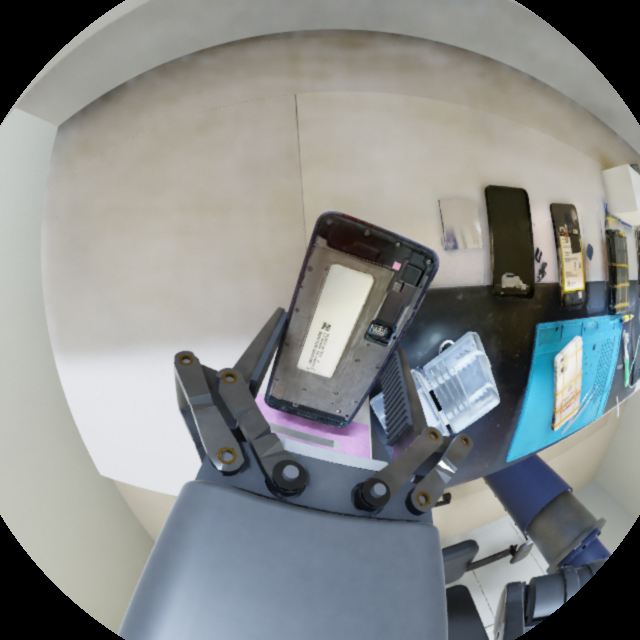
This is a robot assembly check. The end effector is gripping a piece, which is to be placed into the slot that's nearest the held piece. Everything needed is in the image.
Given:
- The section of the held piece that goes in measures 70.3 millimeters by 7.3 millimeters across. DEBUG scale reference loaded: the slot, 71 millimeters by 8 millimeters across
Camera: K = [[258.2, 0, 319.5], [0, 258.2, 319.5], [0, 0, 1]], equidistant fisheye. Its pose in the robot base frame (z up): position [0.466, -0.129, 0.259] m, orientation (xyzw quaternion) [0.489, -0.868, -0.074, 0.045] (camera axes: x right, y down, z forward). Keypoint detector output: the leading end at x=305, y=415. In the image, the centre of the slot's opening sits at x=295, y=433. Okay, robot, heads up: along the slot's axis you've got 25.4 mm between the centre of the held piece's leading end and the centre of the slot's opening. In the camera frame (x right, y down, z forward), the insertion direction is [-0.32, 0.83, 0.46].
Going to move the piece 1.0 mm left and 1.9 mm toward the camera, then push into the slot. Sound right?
Yes. It's already straight, so go ahead.
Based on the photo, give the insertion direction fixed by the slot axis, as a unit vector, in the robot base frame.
[-0.60, 0.73, -0.32]
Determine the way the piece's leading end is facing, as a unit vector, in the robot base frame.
[-0.61, 0.72, -0.33]
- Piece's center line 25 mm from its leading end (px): x=314, y=396
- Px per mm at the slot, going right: 1.2
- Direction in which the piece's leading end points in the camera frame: [-0.31, 0.83, 0.47]
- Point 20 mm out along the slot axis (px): x=301, y=420
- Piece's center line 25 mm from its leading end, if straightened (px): x=314, y=395
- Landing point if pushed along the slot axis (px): x=297, y=432
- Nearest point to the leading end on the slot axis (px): x=303, y=416
